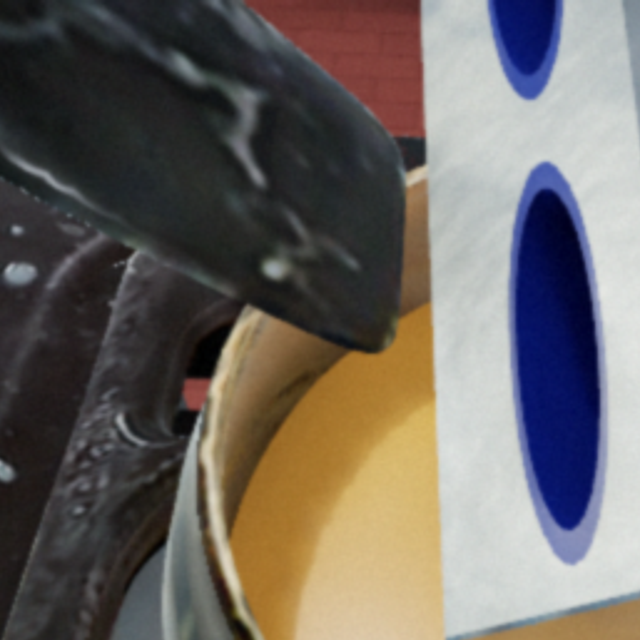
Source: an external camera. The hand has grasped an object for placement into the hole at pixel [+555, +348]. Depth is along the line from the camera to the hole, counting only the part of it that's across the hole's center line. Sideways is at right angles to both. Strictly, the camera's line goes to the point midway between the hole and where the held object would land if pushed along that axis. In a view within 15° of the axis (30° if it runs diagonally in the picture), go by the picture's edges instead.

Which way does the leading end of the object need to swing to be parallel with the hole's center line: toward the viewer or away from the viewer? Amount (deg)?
Away, 8.8 deg
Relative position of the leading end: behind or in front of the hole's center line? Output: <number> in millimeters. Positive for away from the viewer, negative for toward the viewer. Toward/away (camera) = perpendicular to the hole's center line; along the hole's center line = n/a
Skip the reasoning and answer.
+25.5
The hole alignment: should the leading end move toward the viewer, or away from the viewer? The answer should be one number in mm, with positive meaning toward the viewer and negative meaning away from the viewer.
+25.5
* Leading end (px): (403, 251)
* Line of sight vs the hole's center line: 40.8 deg
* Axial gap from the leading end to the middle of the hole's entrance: 4.7 mm
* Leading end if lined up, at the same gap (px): (533, 332)
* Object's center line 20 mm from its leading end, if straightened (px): (283, 166)
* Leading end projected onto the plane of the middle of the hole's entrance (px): (427, 268)
